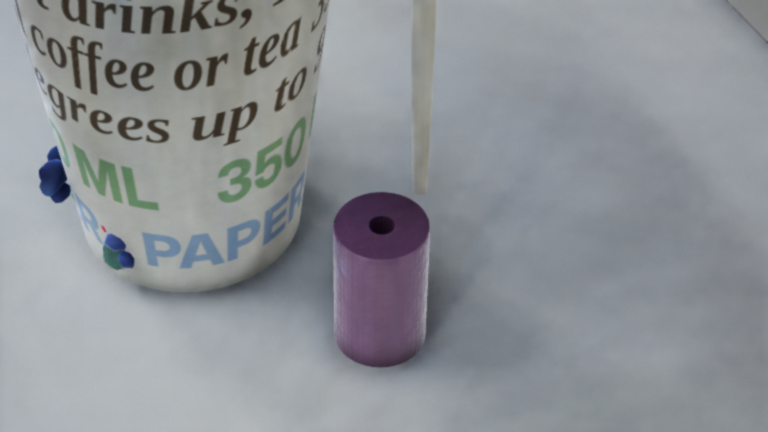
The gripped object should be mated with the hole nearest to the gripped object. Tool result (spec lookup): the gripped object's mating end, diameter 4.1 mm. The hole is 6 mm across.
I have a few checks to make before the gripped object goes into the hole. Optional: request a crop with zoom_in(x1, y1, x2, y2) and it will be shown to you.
zoom_in(330, 130, 480, 280)
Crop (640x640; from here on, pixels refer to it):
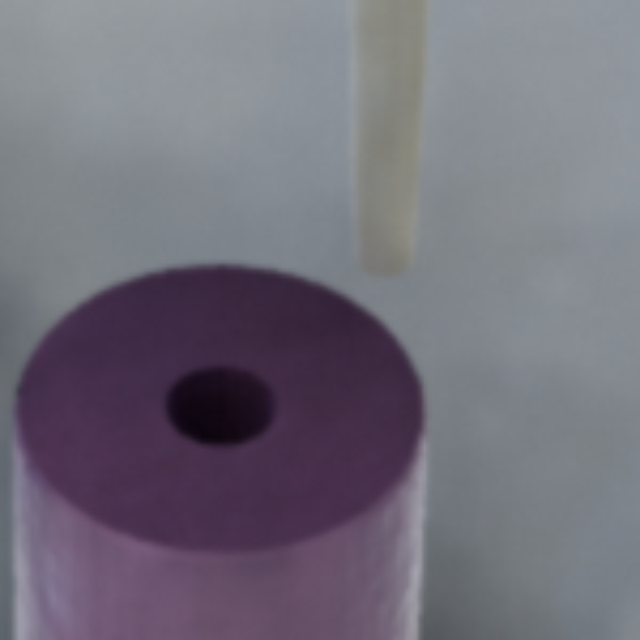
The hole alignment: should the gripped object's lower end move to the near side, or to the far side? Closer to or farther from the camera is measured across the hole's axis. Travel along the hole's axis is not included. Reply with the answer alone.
Near side
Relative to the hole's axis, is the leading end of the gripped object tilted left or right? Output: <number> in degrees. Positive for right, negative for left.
1
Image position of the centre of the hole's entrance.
(220, 406)
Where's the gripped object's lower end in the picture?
(383, 260)
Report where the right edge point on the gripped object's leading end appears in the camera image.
(414, 261)
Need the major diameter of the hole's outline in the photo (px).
111 px
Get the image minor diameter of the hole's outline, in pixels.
79 px
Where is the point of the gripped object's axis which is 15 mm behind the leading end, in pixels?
(387, 61)
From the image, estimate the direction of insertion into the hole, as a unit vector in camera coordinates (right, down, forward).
[-0.01, 0.71, 0.71]
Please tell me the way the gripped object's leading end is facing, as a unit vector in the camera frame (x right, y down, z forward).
[0.00, 0.69, 0.72]
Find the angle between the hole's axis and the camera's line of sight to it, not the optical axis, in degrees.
45°
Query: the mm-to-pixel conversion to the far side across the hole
13.0
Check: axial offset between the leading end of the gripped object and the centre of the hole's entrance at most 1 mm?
No
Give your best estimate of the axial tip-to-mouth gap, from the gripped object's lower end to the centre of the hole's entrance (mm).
6.3 mm
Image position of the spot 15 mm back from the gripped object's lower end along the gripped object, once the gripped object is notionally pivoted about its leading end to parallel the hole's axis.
(391, 58)
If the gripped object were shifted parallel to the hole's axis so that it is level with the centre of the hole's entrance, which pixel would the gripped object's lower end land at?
(380, 343)
